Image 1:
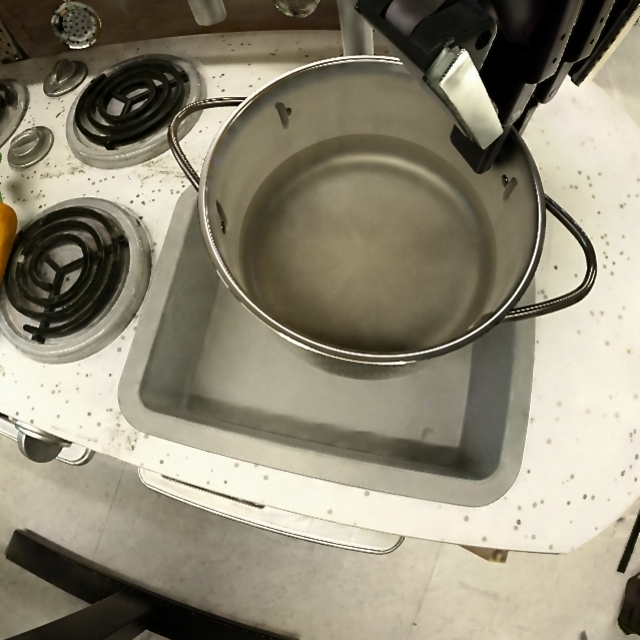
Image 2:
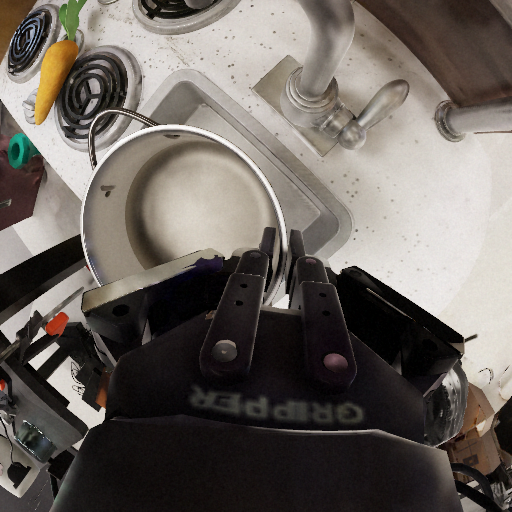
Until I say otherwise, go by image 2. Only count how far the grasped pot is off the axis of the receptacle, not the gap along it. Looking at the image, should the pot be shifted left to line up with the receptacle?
Yes
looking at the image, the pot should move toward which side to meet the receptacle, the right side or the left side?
the left side
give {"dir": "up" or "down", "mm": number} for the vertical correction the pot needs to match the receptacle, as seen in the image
{"dir": "up", "mm": 1.3}
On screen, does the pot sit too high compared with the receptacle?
No
